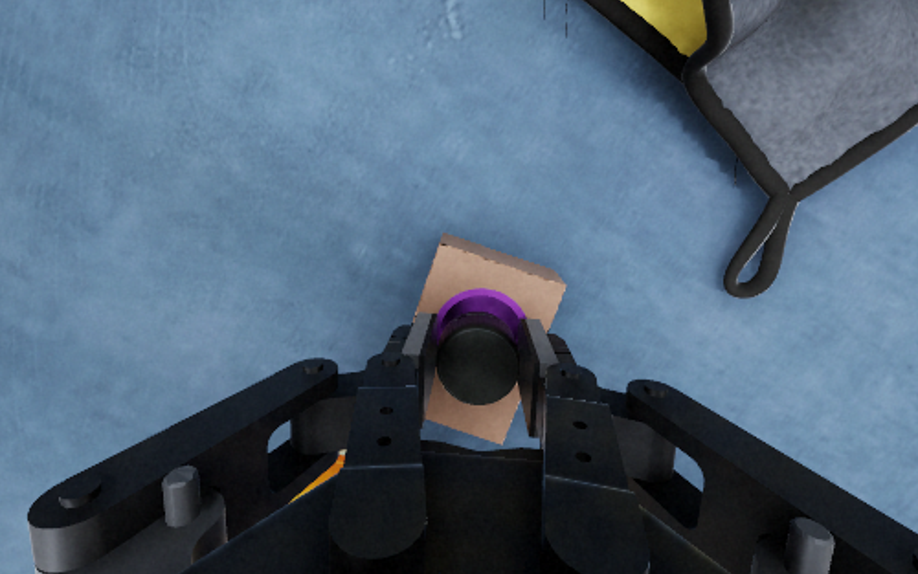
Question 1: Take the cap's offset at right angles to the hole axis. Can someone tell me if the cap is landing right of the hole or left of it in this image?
It's landing left of it.

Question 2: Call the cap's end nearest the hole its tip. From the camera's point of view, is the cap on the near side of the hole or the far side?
The far side.
